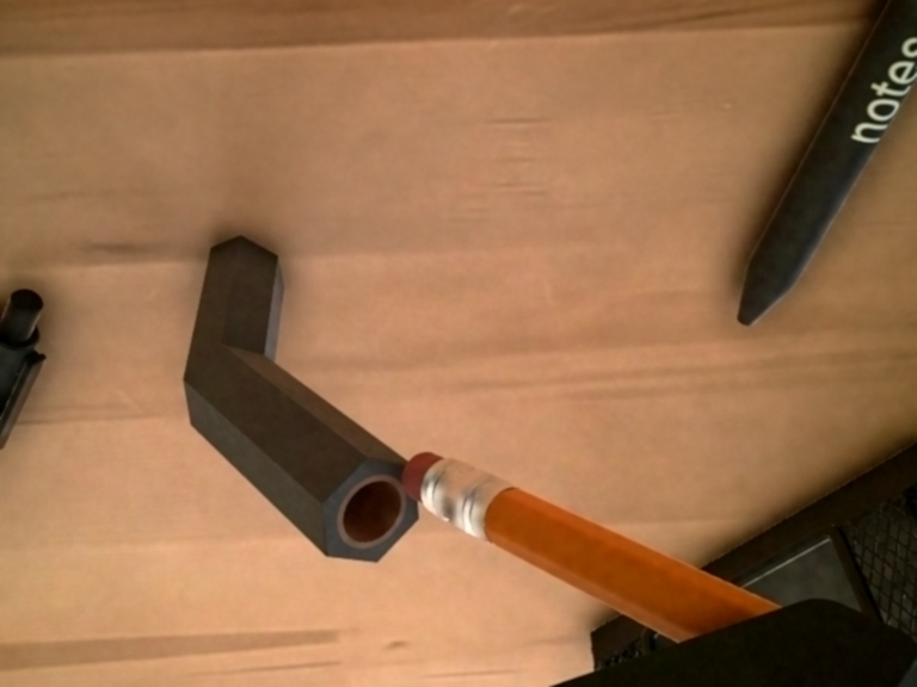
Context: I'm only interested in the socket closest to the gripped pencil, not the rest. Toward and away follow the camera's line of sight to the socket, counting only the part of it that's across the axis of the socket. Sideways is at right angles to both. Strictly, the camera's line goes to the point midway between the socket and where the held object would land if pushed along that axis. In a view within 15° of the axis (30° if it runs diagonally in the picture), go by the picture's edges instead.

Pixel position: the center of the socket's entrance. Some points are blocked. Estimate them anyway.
(372, 511)

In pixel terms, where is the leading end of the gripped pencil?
(419, 473)

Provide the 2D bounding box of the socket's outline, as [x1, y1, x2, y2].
[342, 480, 401, 542]

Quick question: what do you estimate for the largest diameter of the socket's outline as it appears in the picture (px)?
68

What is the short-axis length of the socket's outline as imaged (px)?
50

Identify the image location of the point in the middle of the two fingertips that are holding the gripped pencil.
(861, 656)

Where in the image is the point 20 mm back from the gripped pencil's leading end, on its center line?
(516, 521)

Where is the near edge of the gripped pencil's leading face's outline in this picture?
(404, 461)

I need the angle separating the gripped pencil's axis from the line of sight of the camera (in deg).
41

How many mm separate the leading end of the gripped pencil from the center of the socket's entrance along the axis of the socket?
1.6 mm

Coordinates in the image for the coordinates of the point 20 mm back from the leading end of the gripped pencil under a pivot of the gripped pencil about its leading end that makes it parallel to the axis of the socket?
(508, 539)

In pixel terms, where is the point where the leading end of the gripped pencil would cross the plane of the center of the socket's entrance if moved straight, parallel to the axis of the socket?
(413, 469)

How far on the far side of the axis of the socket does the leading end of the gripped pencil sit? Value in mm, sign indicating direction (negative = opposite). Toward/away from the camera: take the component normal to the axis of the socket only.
+1.0

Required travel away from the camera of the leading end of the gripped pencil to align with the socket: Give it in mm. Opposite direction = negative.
-1.0

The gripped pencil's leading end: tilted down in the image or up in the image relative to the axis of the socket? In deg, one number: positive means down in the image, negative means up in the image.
+7

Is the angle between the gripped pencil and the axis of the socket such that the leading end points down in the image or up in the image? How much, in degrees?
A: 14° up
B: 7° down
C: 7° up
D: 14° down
B

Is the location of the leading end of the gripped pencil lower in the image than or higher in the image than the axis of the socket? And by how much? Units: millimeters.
8.0 mm higher

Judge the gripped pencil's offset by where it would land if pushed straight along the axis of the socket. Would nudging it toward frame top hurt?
Yes
